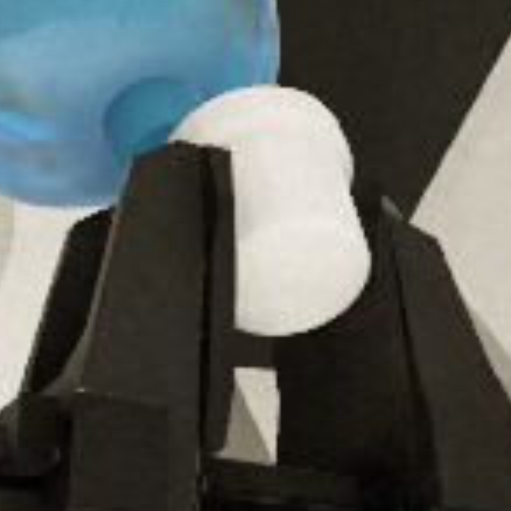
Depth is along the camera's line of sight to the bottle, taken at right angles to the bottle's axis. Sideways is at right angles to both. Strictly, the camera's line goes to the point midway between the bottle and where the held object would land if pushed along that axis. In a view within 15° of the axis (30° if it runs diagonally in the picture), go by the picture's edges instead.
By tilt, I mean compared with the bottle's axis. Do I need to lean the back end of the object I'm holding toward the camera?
Yes.
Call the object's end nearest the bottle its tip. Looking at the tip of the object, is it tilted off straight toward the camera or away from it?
Toward
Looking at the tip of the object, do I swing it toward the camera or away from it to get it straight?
Away
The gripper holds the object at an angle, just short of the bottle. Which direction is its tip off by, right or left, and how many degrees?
Right, 9 degrees
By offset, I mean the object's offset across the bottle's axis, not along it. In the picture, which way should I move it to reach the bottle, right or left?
left
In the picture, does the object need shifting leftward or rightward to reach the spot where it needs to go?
It needs shifting leftward.
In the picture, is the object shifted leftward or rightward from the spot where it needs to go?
It's shifted rightward.
